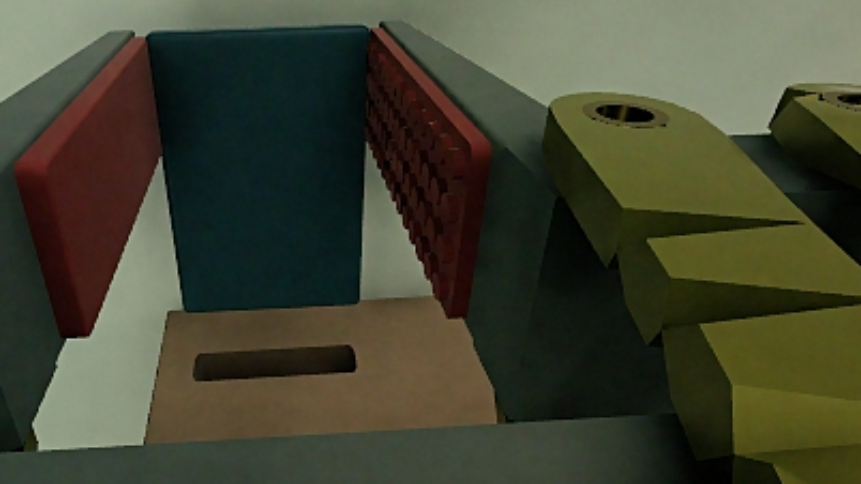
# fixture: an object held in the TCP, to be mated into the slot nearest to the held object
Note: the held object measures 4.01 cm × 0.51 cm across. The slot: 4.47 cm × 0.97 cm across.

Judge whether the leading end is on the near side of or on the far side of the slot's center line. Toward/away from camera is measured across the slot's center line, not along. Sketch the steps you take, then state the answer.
Leading end at (272, 304), slot at (274, 362)
Gap along the axis ≈ 31.8 mm
Pushed straight in, it lands at (277, 394)
Its miss has a component of 31.4 px to the near side
Scale that way ≈ 3.07 px/mm
Offset = 31.4 / 3.07 = 10.2 mm
Answer: near side

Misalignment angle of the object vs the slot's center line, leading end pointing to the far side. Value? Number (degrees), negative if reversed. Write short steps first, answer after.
If it were straight, the object would be seen about 46° from end-on
It's seen about 51° from end-on
Its tail end leans 51 - 46 = 5° to the far side, so its leading end points to the near side
Answer: -5

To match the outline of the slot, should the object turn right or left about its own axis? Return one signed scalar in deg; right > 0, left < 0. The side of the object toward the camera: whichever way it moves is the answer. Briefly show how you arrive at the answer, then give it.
Across its leading end, its midline runs from (184, 308) to (359, 300)
Matched to the slot, that would run from (184, 309) to (359, 300)
So it's rolled about 0°
Answer: 0

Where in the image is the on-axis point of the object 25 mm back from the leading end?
(267, 209)

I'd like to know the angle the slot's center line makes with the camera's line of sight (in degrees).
40
